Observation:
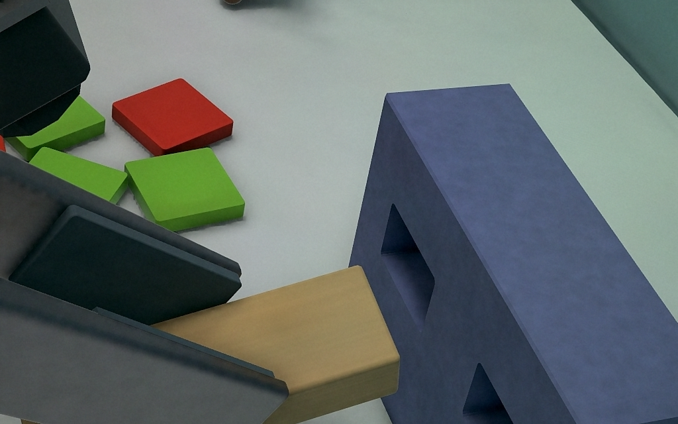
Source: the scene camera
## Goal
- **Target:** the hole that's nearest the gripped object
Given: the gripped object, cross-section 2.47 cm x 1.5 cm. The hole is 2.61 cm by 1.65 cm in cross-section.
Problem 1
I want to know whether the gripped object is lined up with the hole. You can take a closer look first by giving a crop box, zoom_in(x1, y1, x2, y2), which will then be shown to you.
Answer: zoom_in(190, 44, 570, 424)
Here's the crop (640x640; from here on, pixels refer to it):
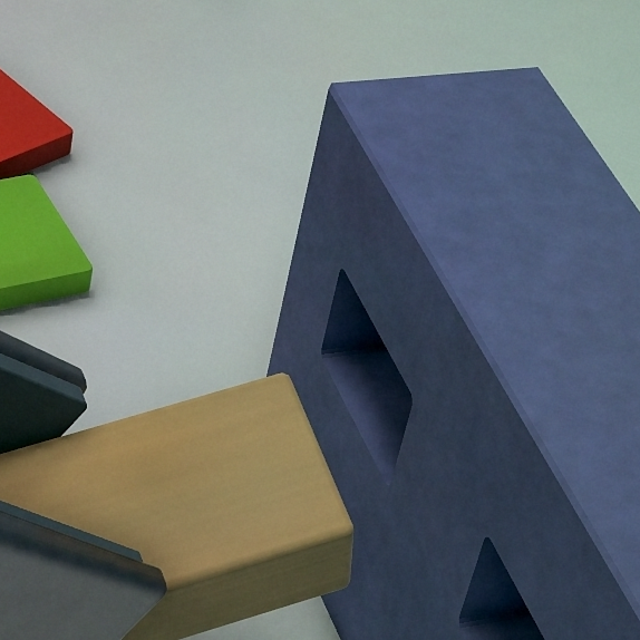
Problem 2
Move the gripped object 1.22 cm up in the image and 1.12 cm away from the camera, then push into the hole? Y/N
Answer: No. Tilt the gripped object's tail end 8.6° up in the image and 9.6° toward the camera, pivoting on its leading end. Twist it 10.4° counterclockwise, as seen from its tail end. Then make that move, and slide it straight in.
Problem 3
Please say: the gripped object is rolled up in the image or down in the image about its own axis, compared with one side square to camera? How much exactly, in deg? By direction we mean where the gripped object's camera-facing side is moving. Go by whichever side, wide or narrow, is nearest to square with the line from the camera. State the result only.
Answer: 28.7° up
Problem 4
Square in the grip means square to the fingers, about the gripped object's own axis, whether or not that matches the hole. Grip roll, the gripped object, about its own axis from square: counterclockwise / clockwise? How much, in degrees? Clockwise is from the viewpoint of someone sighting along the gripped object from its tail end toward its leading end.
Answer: 11.1° clockwise
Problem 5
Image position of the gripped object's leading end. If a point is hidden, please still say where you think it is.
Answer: (320, 477)
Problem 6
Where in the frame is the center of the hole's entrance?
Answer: (364, 375)
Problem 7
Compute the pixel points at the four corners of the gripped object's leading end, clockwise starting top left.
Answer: (287, 366), (357, 530), (352, 589), (286, 430)
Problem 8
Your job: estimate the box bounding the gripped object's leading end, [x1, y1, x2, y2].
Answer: [286, 366, 357, 589]
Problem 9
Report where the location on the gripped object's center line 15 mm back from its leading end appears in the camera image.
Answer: (206, 511)
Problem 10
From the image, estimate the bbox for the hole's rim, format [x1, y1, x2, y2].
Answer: [319, 264, 414, 489]
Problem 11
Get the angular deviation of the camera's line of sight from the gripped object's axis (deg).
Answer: 78.9
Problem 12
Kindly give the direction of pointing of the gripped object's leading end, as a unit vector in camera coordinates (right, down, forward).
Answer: [0.95, -0.27, 0.19]
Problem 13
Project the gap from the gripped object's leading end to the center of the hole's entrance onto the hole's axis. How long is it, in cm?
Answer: 1.25 cm
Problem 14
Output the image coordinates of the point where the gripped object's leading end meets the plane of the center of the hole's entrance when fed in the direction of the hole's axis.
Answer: (411, 464)
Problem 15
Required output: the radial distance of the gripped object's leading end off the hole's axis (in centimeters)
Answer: 1.66
